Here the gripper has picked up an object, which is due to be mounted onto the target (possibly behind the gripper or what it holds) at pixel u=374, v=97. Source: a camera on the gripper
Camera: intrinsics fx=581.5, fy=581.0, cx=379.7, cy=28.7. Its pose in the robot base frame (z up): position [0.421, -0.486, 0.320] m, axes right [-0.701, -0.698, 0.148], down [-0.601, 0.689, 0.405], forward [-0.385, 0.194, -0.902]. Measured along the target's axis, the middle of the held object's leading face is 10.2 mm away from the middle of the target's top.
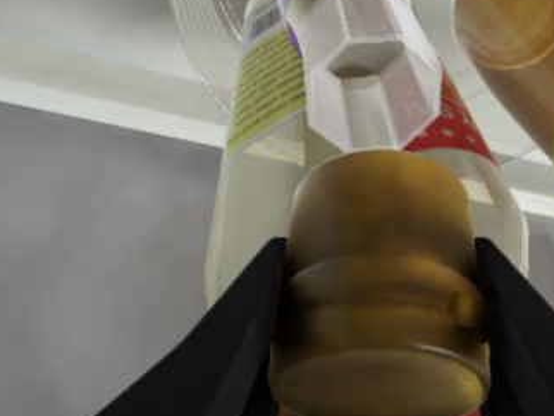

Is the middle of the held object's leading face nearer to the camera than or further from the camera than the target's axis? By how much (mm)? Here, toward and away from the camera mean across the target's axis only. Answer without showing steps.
Further, 17.7 mm

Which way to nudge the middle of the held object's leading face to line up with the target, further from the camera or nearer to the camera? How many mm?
Nearer, 17.7 mm

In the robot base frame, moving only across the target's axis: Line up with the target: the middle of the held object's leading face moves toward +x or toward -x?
+x

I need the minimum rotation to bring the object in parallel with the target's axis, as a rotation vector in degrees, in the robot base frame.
[16, 3, 0]

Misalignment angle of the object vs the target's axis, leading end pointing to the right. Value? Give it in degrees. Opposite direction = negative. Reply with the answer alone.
+12

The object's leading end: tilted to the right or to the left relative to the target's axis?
Right

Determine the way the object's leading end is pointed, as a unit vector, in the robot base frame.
[0.06, -0.28, -0.96]

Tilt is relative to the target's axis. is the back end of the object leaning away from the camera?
yes

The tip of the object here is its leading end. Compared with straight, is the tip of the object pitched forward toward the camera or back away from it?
The tip is pitched forward toward the camera.
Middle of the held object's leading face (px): (381, 205)
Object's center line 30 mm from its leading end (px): (379, 372)
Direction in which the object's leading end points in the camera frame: [0.01, -0.61, 0.79]
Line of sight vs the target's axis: 32 degrees
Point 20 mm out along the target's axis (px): (391, 158)
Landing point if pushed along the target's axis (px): (374, 171)
